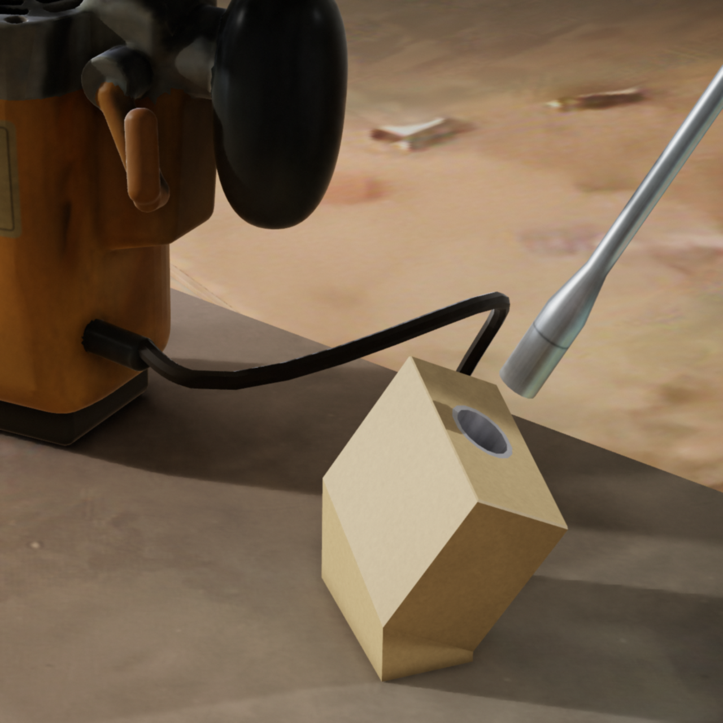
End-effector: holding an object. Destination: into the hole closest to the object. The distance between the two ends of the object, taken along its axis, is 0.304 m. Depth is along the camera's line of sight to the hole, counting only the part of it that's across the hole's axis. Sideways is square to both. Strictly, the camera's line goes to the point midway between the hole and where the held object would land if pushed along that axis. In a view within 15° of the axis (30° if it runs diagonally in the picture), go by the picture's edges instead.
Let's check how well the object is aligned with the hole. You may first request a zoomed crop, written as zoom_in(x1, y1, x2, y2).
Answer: zoom_in(380, 300, 610, 530)
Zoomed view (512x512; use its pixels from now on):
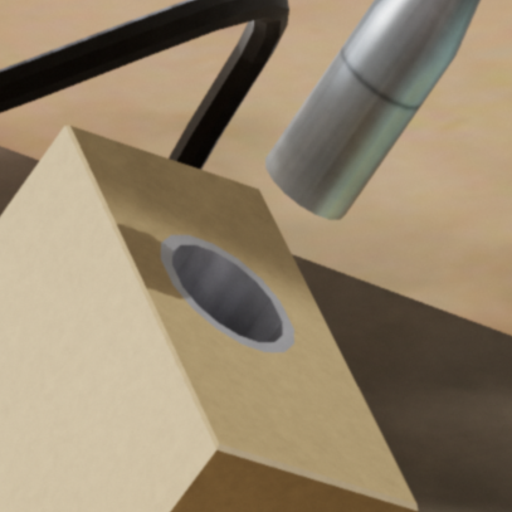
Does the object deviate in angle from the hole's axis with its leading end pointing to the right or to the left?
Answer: right
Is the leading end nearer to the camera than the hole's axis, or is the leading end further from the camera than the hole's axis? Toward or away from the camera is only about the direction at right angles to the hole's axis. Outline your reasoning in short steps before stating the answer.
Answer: Leading end at (304, 188), hole at (227, 293)
Gap along the axis ≈ 19.5 mm
Pushed straight in, it lands at (231, 286)
Its miss has a component of 8.4 px further from the camera
Scale that way ≈ 2.87 px/mm
Offset = 8.4 / 2.87 = 2.9 mm
Answer: further
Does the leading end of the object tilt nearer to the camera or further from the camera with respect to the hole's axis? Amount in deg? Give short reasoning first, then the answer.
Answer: Leading end at (304, 188)
20 mm back along its center line: (376, 79)
If it were straight, that would be at (380, 85)
The difference has a component of 3.0 px further from the camera
At about 2.64 px/mm, that's 3.0 / 2.64 = 1.1 mm
Its rear end leans asin(1.1 / 20) = 3° that way, so its leading end points nearer to the camera
Answer: 3° nearer
